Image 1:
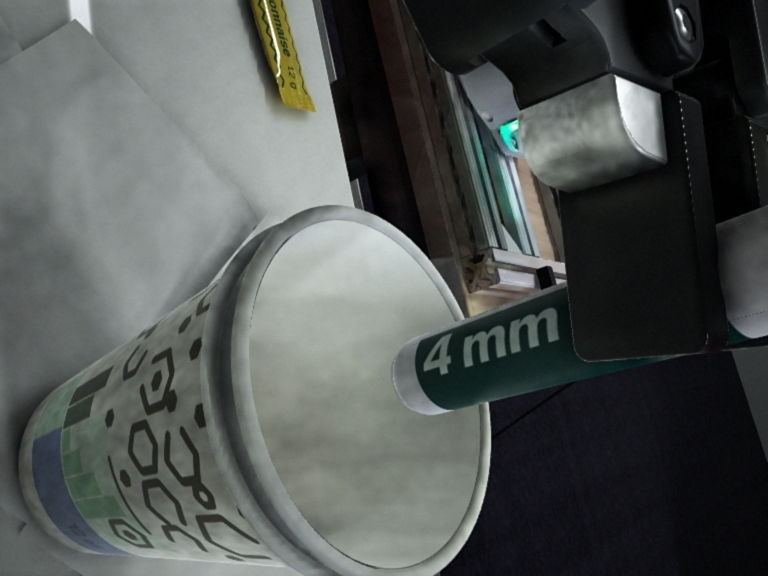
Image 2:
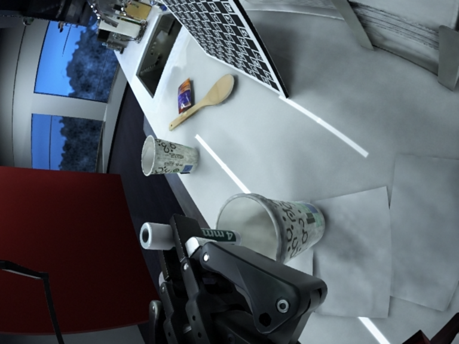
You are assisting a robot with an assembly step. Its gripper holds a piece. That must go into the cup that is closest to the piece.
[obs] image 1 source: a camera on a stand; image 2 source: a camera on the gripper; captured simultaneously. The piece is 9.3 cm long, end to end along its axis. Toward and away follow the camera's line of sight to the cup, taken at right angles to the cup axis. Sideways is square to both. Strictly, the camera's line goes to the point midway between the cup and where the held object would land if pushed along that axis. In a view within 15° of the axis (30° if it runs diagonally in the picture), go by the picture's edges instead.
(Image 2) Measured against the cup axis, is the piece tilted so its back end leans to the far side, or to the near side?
Near side
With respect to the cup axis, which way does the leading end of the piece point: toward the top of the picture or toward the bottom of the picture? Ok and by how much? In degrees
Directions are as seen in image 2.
7 degrees down
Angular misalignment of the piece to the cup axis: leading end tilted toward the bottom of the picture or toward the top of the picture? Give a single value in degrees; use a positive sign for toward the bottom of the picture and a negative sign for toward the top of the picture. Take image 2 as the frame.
+7
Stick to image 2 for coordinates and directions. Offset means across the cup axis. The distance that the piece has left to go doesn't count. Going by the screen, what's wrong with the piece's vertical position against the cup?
It's high
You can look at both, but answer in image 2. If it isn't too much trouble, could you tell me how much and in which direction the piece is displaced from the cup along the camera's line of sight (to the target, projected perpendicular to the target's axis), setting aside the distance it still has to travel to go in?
1 mm away from the camera
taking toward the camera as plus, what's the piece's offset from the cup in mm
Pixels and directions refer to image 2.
-1 mm
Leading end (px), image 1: (415, 378)
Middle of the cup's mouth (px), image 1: (388, 382)
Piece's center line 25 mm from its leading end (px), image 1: (495, 354)
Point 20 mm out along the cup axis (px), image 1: (458, 362)
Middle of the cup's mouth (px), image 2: (241, 239)
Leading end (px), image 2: (235, 240)
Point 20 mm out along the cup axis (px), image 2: (225, 242)
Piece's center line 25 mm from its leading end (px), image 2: (217, 239)
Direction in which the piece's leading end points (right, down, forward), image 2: [0.65, 0.24, 0.72]
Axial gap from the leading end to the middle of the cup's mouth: 0.008 m
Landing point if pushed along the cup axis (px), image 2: (241, 238)
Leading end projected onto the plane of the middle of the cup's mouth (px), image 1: (390, 386)
